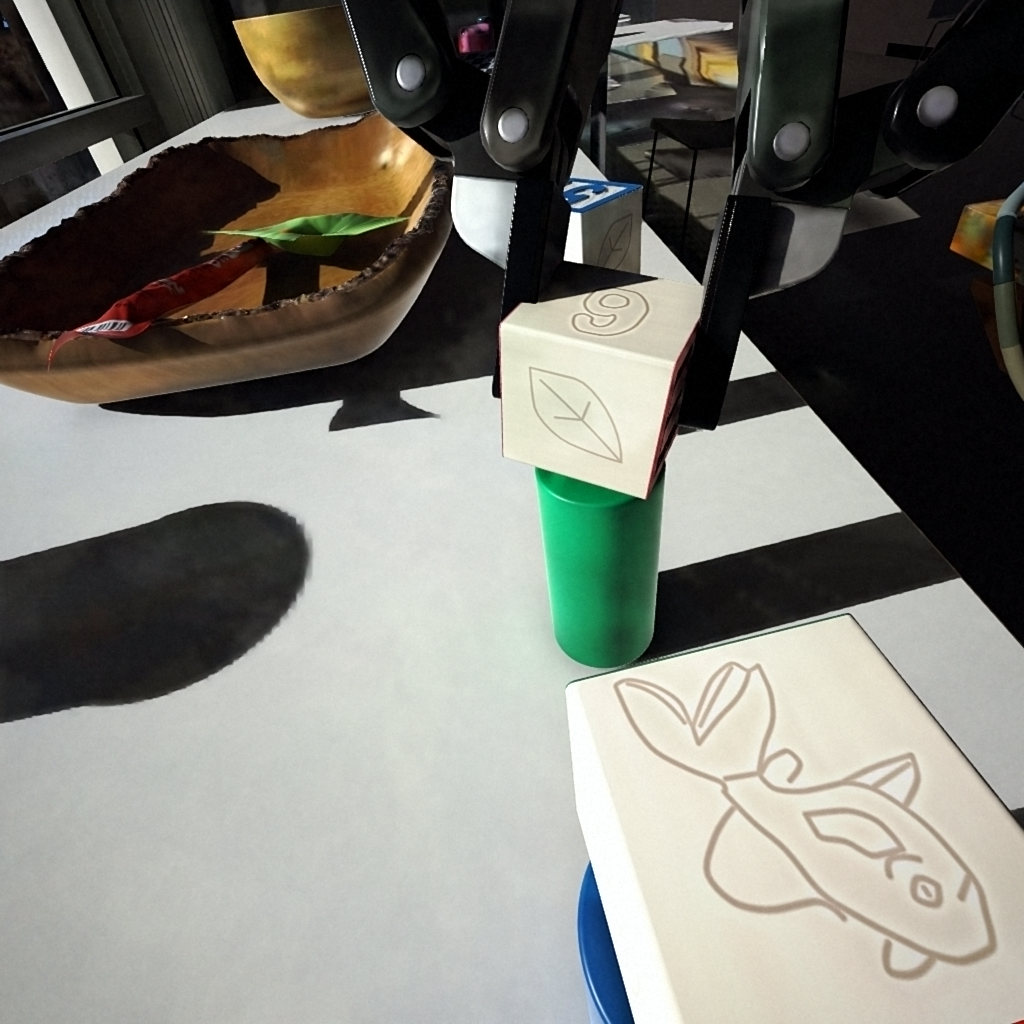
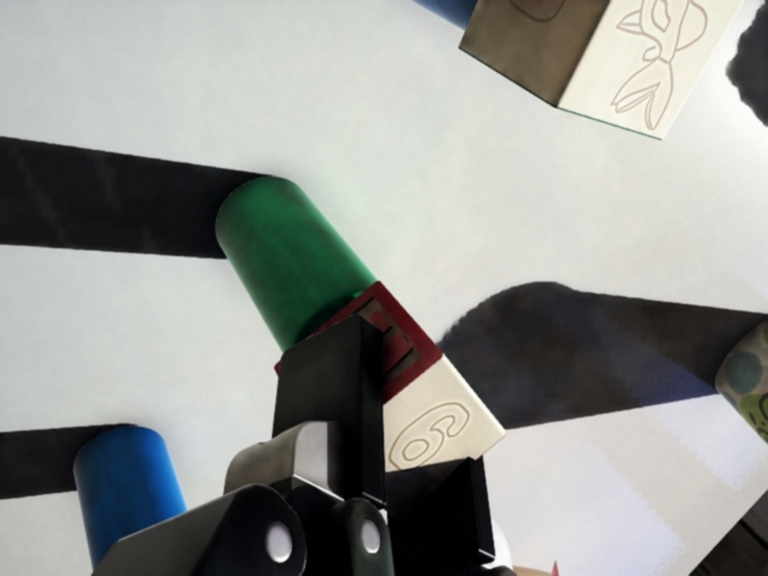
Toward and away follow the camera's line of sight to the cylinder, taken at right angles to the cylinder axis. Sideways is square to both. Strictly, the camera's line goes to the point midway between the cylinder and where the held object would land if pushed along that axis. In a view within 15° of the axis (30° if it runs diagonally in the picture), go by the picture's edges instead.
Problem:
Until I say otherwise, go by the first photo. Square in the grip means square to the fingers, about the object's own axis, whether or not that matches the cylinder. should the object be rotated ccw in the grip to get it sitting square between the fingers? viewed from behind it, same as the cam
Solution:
yes

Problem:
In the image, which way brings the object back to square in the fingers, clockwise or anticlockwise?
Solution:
anticlockwise

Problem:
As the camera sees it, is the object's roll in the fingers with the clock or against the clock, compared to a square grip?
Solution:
with the clock

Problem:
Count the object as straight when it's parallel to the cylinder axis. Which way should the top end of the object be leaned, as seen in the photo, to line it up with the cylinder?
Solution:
Left

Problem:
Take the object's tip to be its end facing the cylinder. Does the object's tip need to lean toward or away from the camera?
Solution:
It needs to lean toward the camera.

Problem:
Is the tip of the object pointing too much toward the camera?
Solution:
No
